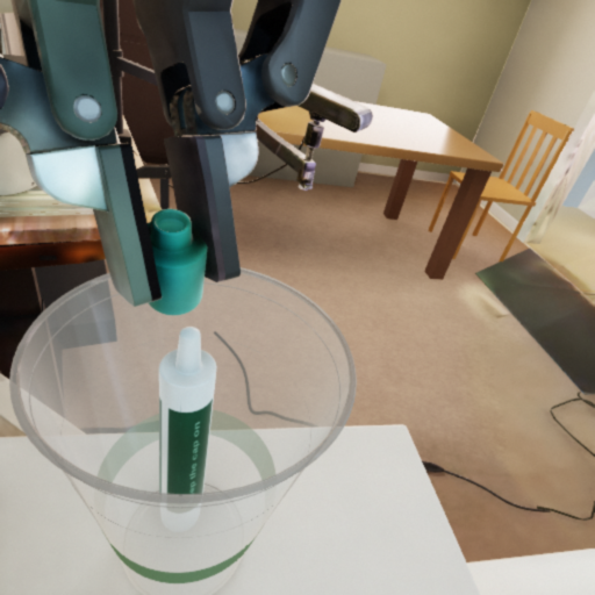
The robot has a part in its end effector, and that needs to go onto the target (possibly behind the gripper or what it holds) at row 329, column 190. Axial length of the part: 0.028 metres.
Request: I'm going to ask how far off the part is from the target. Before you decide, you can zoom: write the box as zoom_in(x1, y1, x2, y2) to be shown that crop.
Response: zoom_in(100, 190, 270, 360)
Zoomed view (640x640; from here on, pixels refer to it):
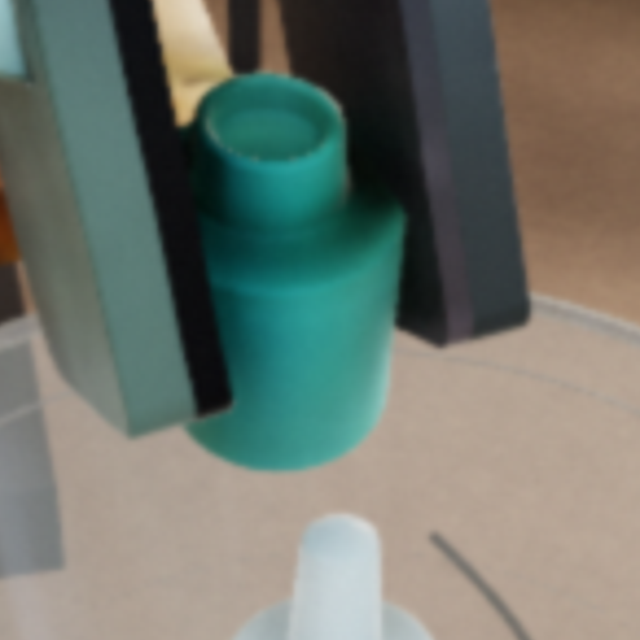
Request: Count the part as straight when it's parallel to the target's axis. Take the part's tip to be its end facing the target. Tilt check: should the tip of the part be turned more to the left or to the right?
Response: left
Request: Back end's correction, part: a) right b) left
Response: a
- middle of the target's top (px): [341, 524]
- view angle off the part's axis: 41 degrees
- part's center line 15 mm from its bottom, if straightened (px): [282, 225]
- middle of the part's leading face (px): [278, 387]
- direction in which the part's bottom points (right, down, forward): [-0.19, 0.65, 0.73]
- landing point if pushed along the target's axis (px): [275, 464]
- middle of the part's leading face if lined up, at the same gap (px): [345, 446]
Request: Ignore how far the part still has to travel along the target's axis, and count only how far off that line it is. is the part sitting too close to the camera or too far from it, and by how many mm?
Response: too far from the camera, 7.5 mm
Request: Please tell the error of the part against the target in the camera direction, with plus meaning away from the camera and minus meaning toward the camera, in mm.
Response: +7.5 mm
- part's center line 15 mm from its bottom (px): [273, 252]
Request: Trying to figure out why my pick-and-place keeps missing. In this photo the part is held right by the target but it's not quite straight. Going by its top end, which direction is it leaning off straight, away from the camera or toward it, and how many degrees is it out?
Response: Toward the camera, 13°
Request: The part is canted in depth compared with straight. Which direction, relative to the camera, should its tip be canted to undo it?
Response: Toward the camera
